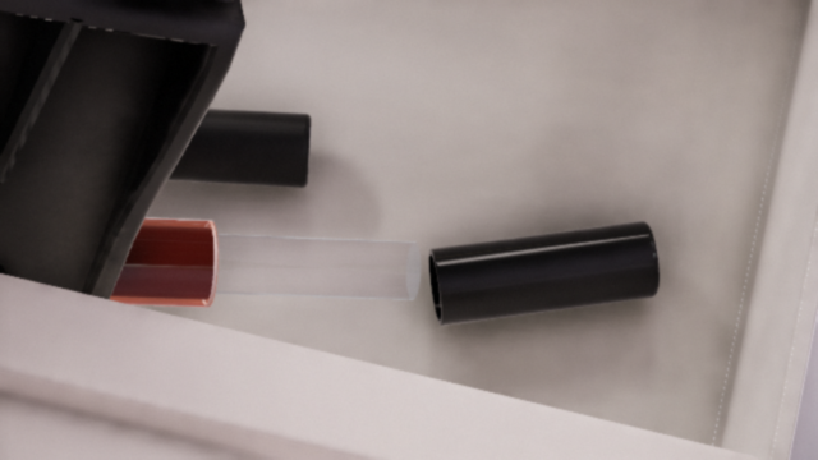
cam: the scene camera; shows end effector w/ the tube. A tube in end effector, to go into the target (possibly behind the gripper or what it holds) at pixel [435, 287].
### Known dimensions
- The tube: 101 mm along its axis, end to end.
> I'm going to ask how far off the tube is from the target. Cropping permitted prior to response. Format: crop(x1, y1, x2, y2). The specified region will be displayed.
crop(270, 170, 560, 460)
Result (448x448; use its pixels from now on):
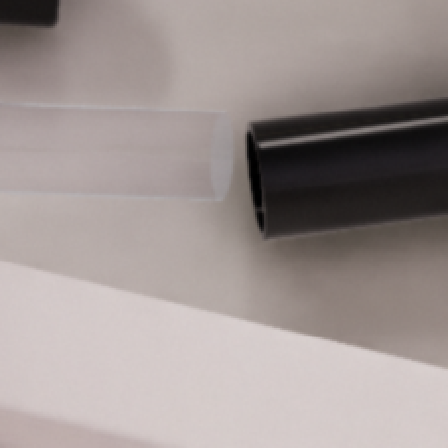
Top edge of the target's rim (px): x=248, y=130
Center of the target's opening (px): x=255, y=181
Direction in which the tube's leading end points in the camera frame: [0.97, 0.04, 0.25]
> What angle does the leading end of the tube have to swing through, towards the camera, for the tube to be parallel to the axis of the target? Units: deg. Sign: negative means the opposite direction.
+9
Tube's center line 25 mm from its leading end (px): x=5, y=148
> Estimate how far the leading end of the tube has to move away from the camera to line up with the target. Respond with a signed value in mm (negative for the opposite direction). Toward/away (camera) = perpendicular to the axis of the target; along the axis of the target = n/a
+2
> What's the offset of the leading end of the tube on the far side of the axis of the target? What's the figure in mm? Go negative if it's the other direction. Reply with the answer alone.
-2
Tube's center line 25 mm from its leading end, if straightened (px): x=2, y=185
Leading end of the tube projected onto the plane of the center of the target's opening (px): x=253, y=151
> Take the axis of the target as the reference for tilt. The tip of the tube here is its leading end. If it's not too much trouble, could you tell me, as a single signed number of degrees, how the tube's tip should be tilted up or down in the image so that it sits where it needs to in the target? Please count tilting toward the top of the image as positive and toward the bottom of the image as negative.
+9°
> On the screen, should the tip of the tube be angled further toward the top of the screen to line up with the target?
Yes
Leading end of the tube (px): x=221, y=155
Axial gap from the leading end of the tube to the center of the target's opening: 4 mm
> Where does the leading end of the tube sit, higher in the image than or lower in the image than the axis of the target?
Higher
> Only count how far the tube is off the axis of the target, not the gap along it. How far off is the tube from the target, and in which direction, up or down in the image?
3 mm up
